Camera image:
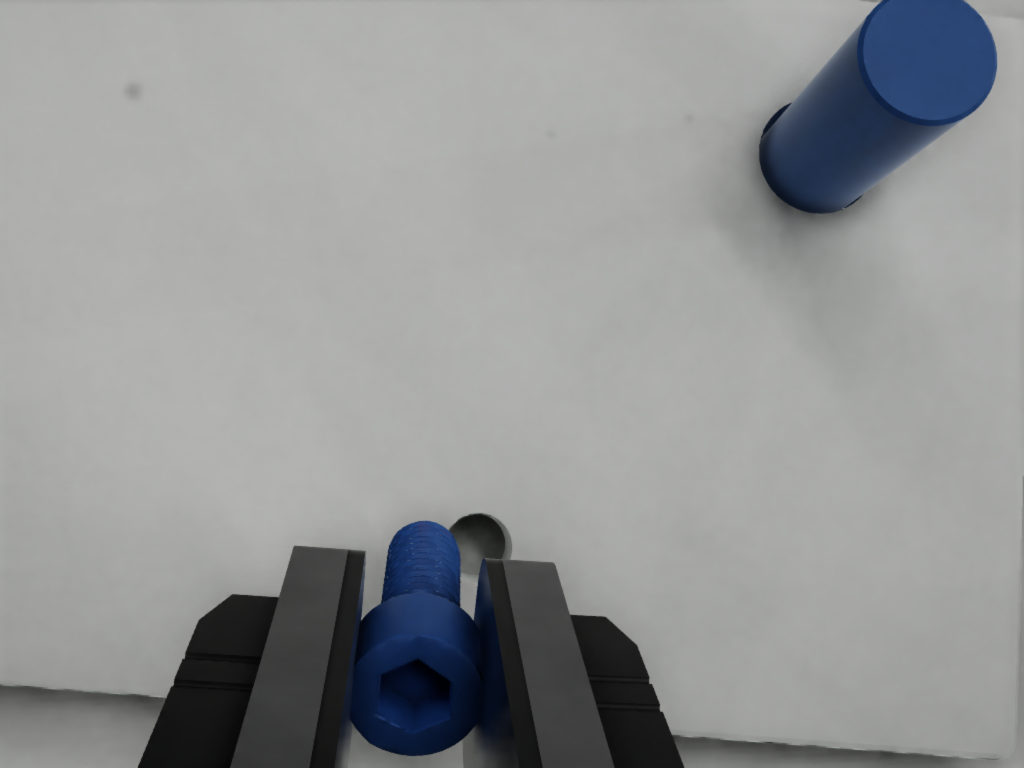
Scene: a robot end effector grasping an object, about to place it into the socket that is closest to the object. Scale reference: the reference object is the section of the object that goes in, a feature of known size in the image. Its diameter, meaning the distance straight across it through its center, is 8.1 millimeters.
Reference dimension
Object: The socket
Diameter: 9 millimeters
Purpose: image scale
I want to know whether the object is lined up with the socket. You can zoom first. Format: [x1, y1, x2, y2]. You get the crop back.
[210, 370, 590, 750]
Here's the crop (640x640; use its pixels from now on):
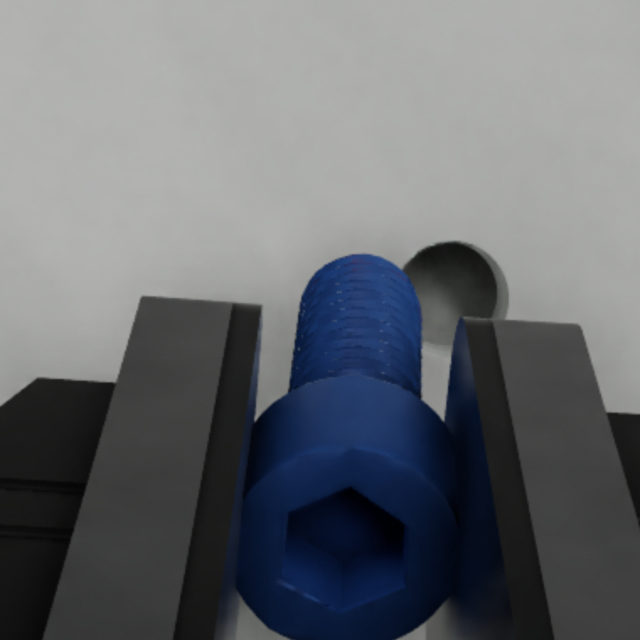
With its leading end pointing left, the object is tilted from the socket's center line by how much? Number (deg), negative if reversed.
-1
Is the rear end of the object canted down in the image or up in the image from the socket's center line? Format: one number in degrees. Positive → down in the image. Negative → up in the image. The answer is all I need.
25
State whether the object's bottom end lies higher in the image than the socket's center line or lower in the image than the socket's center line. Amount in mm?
higher, 0.2 mm
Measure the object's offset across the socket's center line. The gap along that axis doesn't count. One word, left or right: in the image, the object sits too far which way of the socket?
left
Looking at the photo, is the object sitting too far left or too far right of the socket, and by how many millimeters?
Too far left, 6.8 mm
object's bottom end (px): x=360, y=309
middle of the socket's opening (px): x=451, y=298
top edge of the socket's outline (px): x=451, y=241
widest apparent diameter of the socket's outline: 114 px
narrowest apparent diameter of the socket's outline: 111 px
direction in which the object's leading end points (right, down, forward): [-0.04, -0.31, 0.95]
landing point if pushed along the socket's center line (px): x=365, y=297
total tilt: 25°
